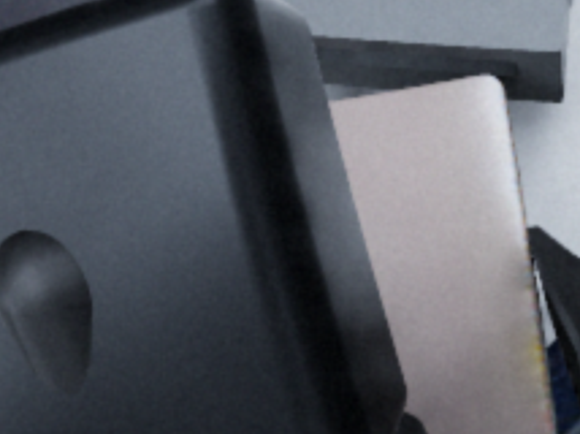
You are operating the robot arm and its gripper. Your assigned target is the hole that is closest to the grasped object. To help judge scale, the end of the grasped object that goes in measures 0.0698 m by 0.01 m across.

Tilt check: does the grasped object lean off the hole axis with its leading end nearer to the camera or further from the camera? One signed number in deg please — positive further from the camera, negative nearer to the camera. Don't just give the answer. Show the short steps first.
If it were straight, the grasped object would be seen about 72° from end-on
It's seen about 67° from end-on
Its back end leans 72 - 67 = 5° nearer to the camera, so its leading end points further from the camera
Final answer: 5
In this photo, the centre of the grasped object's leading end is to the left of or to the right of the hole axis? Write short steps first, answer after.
Leading end at x=385, y=96, hole at x=400, y=61
Gap along the axis ≈ 12.5 mm
Pushed straight in, it lands at x=393, y=58
Its miss has a component of 7.8 px to the left
Scale that way ≈ 3.31 px/mm
Offset = 7.8 / 3.31 = 2.4 mm
Final answer: left
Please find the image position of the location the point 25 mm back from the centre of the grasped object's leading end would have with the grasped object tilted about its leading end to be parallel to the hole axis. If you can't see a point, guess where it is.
x=370, y=178
